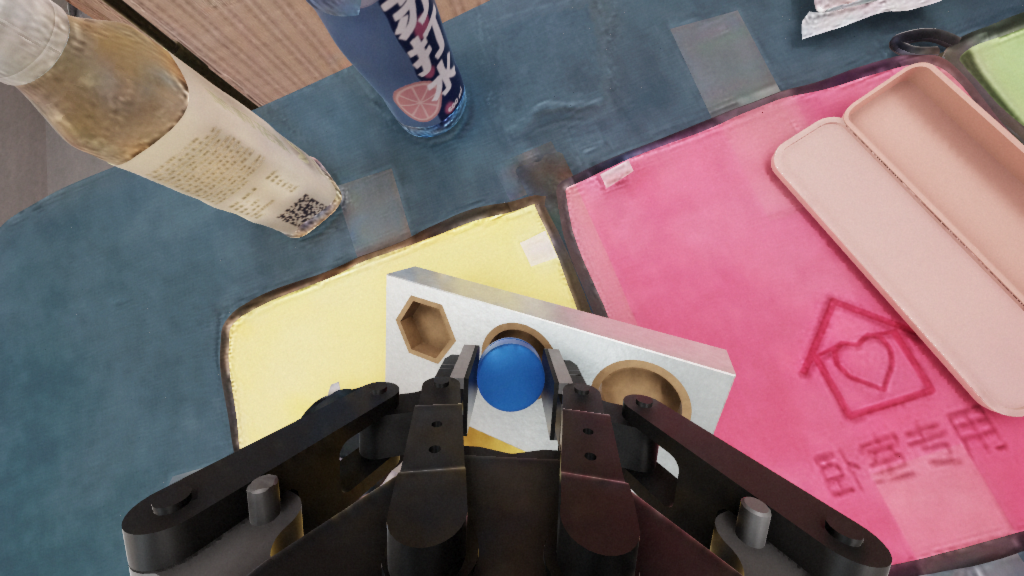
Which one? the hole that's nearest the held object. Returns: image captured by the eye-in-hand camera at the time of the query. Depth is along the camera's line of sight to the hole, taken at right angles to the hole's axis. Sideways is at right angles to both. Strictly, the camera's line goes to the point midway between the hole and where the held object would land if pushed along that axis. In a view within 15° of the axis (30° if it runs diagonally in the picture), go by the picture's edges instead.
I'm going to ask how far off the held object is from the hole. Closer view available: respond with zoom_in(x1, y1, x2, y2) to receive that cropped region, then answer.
zoom_in(440, 310, 580, 450)
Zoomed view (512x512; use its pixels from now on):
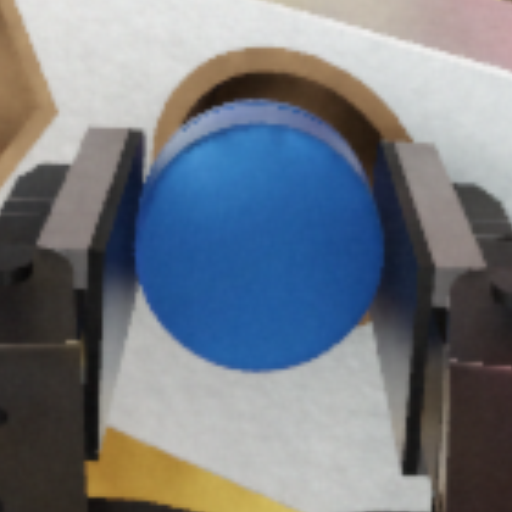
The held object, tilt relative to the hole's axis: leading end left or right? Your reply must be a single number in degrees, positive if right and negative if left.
-9
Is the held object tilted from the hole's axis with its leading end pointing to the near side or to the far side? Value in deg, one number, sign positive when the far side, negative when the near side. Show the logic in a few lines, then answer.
Leading end at (257, 215)
10 mm back along its center line: (257, 235)
If it were straight, that would be at (222, 252)
The difference has a component of 30.0 px to the near side
At about 6.64 px/mm, that's 30.0 / 6.64 = 4.5 mm
Its tail end leans asin(4.5 / 10) = 27° that way, so its leading end points to the far side
Answer: 27
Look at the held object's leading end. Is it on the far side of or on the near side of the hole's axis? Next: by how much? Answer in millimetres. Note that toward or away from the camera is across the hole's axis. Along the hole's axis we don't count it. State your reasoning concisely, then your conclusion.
Leading end at (257, 215), hole at (286, 192)
Gap along the axis ≈ 8.2 mm
Pushed straight in, it lands at (282, 188)
Its miss has a component of 0.3 px to the near side
Scale that way ≈ 6.16 px/mm
Offset = 0.3 / 6.16 = 0.0 mm
Answer: 0.0 mm
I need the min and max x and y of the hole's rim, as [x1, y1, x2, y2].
[173, 71, 406, 308]
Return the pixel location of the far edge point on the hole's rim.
(217, 266)
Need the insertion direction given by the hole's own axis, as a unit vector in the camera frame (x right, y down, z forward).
[0.41, -0.23, 0.88]
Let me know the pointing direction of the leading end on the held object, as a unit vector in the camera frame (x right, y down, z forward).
[-0.01, 0.01, 1.00]
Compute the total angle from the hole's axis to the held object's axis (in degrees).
29°
